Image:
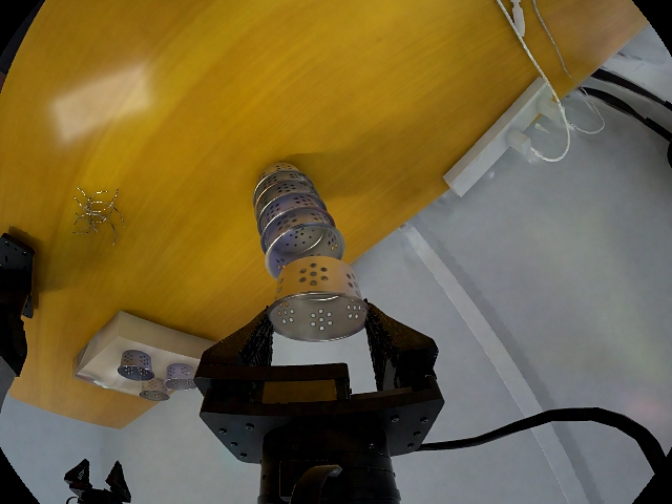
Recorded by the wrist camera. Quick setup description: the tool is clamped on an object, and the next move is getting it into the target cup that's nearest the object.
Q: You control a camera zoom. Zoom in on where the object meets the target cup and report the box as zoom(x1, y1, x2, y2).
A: zoom(210, 190, 390, 370)
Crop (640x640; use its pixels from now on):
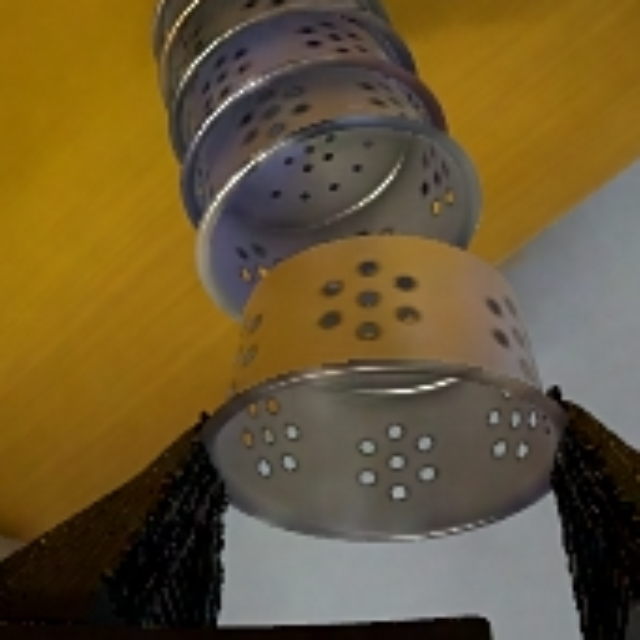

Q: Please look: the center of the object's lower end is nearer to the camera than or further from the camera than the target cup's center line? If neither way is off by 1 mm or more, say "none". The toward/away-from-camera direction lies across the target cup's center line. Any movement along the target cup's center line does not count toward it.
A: Nearer

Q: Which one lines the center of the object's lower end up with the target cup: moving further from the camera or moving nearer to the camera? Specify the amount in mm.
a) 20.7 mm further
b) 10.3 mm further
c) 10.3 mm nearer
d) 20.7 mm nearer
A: b

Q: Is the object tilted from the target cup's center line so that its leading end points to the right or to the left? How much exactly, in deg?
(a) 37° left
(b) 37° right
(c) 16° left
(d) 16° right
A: d

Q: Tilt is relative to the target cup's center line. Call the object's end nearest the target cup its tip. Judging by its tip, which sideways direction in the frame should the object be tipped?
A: Left

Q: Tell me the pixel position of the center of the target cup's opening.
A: (344, 237)

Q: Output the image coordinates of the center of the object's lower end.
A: (382, 320)

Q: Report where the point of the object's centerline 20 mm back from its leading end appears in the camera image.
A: (384, 399)

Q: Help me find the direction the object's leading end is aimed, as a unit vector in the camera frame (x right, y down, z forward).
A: [-0.07, -0.74, 0.67]

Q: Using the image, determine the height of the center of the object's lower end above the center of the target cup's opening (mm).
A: 36.2

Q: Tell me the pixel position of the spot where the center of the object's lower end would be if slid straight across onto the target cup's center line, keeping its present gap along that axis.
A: (387, 348)

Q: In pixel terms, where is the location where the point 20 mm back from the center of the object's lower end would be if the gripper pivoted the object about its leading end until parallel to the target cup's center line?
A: (411, 393)

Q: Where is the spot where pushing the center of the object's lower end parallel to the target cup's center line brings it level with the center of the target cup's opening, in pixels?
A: (338, 208)

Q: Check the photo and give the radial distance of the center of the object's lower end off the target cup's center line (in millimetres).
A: 10.4
